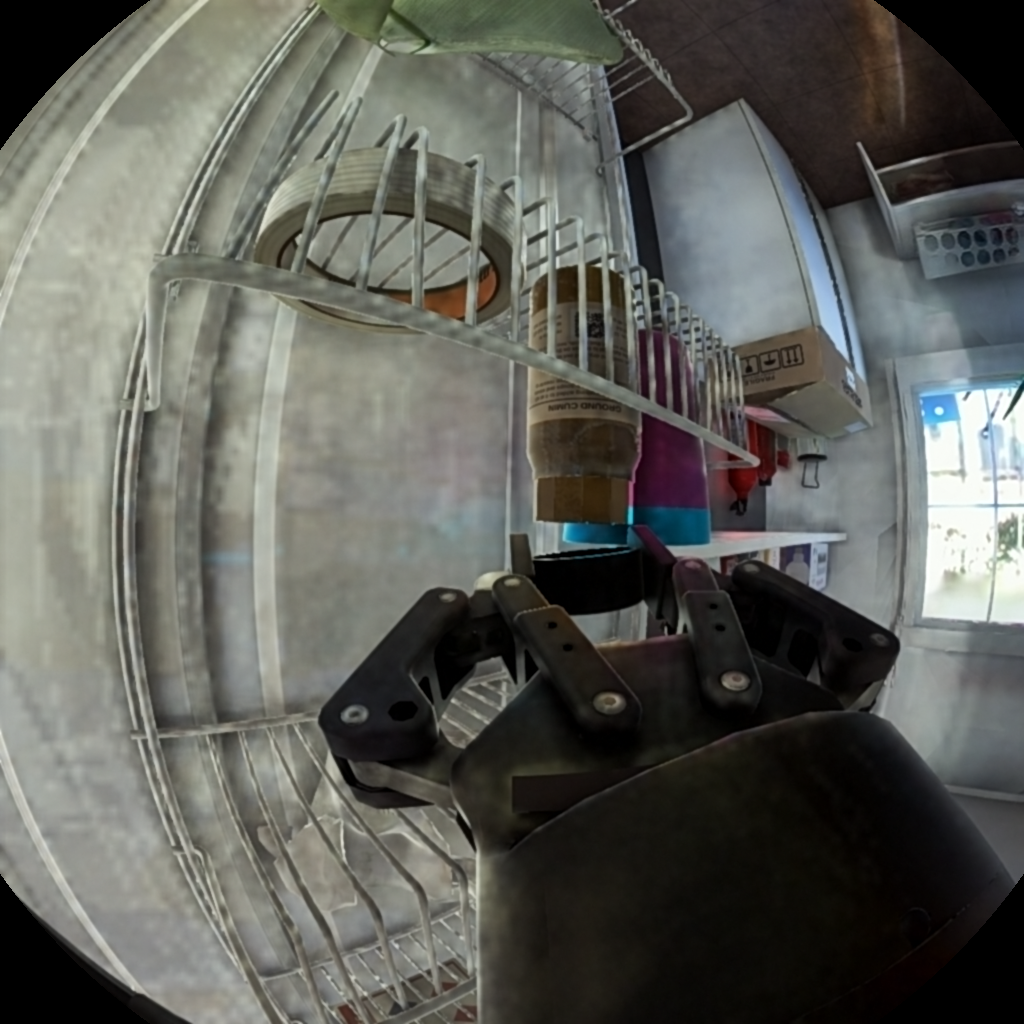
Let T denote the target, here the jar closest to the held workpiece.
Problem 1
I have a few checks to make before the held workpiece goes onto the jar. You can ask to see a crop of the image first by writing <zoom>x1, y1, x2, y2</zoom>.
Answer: <zoom>460, 490, 670, 700</zoom>
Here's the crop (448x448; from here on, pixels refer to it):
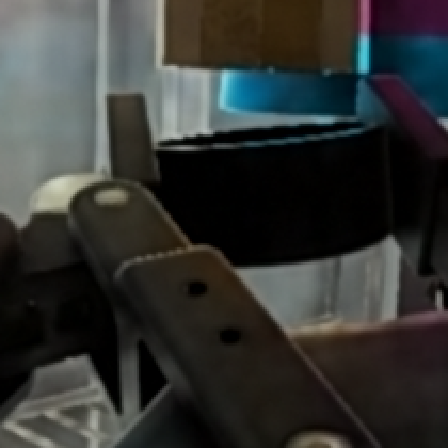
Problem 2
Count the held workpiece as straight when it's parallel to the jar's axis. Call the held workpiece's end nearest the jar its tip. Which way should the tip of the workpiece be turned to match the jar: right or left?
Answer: Right
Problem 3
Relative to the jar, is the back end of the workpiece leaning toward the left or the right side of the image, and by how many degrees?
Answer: Toward the right side, 7 degrees
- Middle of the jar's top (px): (262, 71)
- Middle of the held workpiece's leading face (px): (263, 134)
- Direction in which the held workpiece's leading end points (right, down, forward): [-0.09, -0.99, 0.04]
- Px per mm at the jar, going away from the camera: 0.0
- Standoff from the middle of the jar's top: 0.011 m
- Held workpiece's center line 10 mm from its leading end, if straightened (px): (260, 190)
